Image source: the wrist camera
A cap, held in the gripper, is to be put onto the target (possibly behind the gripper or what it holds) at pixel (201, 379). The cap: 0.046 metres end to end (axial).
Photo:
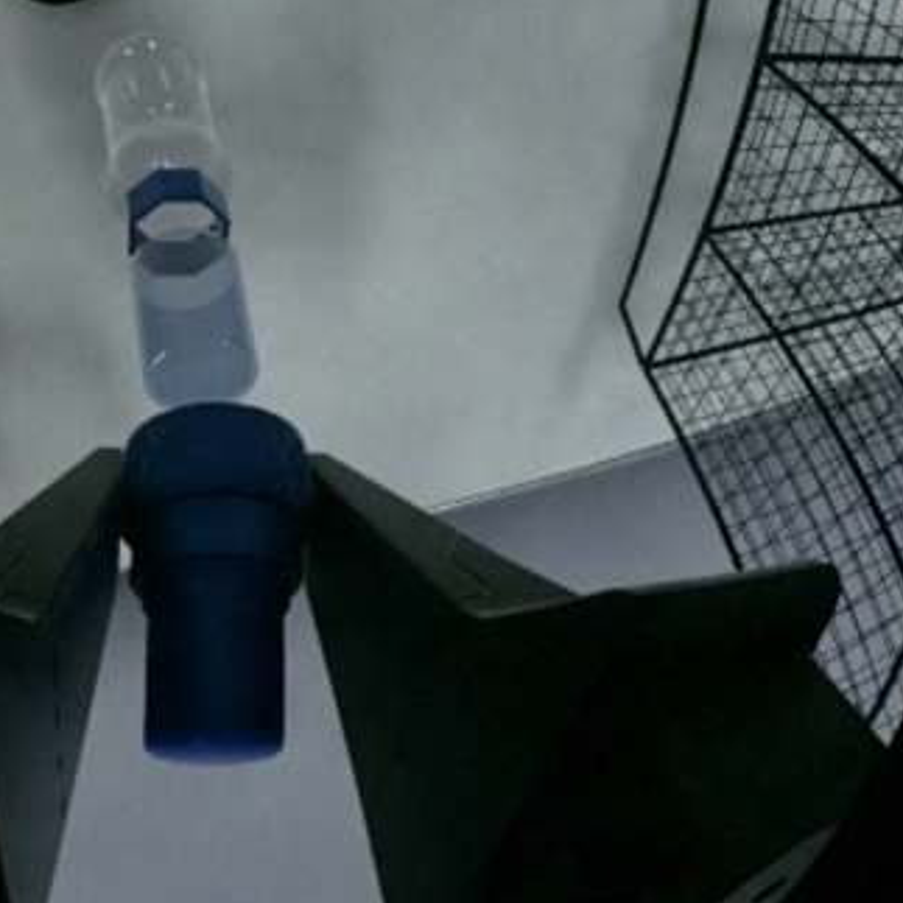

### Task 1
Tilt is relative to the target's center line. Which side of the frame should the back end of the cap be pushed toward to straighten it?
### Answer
Right
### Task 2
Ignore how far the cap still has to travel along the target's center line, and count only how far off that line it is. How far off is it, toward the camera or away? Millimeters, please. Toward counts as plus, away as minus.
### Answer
+4.4 mm
